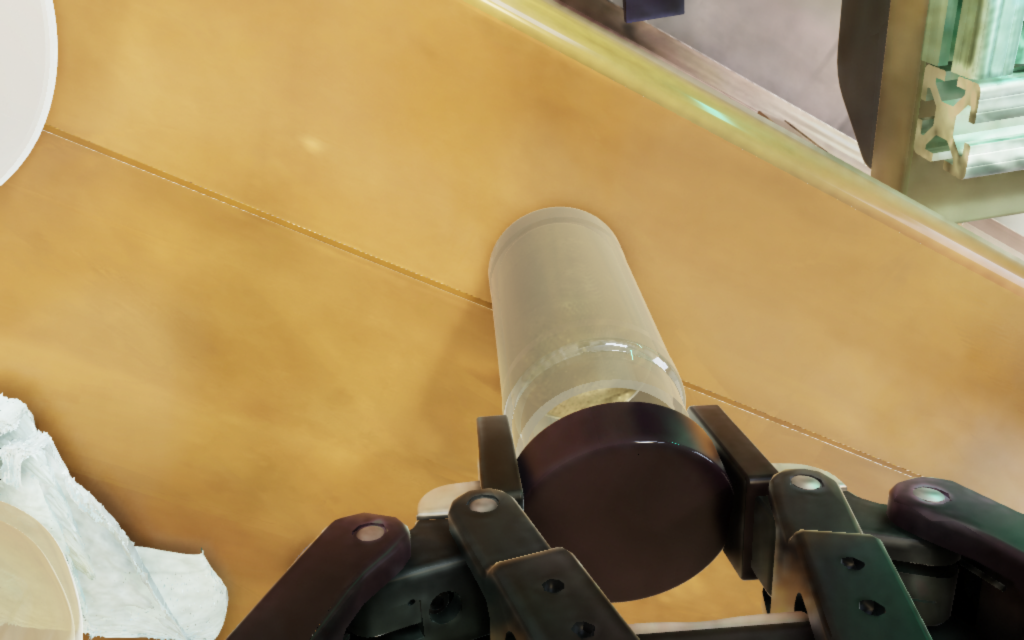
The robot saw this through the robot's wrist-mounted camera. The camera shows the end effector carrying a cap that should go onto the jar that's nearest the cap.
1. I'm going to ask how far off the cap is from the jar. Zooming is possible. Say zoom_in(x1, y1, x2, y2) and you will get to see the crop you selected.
zoom_in(440, 270, 740, 570)
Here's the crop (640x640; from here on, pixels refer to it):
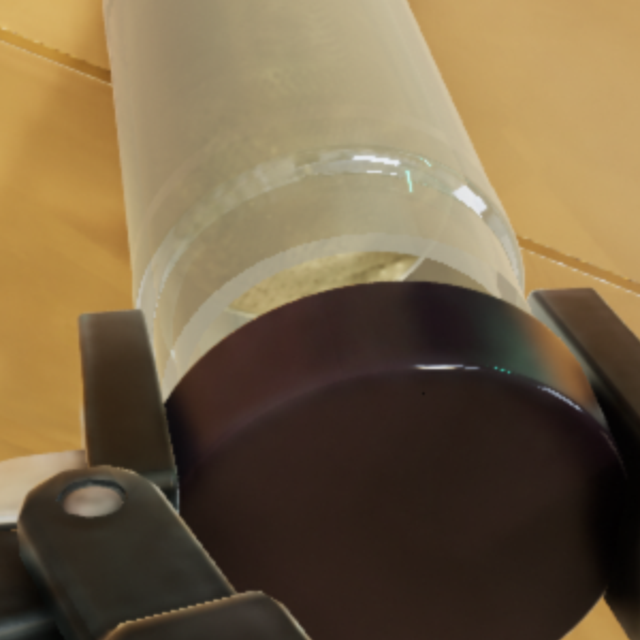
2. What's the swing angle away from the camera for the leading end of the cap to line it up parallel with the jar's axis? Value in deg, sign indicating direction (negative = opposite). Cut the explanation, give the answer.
0
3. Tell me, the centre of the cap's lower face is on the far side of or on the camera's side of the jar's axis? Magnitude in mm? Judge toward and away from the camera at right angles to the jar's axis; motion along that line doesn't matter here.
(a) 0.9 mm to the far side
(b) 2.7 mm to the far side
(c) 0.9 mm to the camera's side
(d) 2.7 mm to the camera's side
b
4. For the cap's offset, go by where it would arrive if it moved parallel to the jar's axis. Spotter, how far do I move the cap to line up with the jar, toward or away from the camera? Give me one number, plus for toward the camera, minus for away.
+2.7 mm
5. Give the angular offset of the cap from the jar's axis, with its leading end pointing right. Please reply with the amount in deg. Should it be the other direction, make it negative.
0
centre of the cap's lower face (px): (370, 460)
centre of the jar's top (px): (352, 389)
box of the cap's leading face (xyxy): [143, 278, 593, 616]
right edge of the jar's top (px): (542, 340)
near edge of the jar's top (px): (312, 240)
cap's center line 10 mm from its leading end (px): (391, 537)
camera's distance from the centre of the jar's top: 16.2 cm
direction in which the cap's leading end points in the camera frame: [-0.08, -0.52, 0.85]
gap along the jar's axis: 7.3 mm
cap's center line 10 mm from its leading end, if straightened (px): (391, 537)
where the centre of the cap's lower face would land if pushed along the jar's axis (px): (356, 408)
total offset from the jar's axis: 2.7 mm
